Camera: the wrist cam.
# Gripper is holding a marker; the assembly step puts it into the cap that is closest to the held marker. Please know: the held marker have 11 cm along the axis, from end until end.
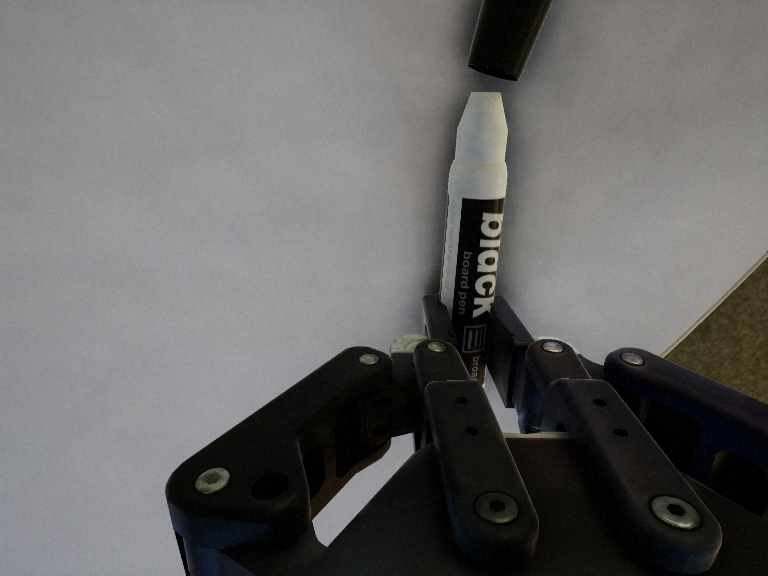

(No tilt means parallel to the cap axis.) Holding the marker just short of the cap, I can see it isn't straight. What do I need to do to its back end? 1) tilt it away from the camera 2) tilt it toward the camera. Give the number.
2
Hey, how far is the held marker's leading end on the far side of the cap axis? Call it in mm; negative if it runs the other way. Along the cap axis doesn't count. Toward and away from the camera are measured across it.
0
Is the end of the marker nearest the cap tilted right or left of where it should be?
left
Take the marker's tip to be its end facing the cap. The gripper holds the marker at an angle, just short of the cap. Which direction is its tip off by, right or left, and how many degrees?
Left, 14 degrees
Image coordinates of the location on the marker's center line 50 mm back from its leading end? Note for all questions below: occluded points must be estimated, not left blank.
(469, 261)
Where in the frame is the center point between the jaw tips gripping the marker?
(460, 319)
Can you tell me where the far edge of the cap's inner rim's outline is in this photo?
(491, 75)
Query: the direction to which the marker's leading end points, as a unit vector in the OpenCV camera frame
[0.03, -0.93, -0.36]
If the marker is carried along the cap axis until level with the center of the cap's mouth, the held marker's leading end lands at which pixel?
(492, 71)
